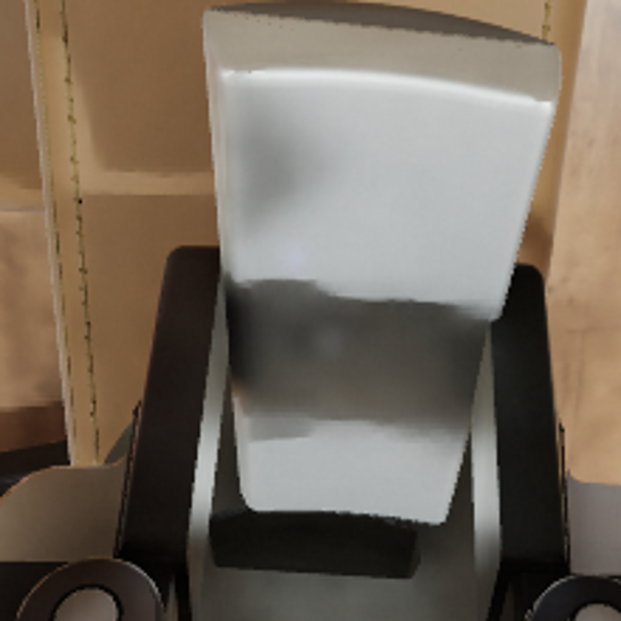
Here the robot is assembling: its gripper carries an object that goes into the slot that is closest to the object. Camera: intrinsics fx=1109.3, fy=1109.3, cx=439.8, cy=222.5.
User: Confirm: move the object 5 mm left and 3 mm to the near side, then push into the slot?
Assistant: Not yet. Tilt the object's back end 4° to the near side, pivoting on its leading end. Then make that move, and guide it straight in.
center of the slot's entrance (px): (312,536)
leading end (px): (345,494)
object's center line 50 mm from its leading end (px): (362,306)
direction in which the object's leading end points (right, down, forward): [-0.10, 0.62, 0.78]
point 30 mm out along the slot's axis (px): (313,460)
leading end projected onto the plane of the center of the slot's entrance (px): (344,515)
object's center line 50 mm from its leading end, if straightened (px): (358,331)
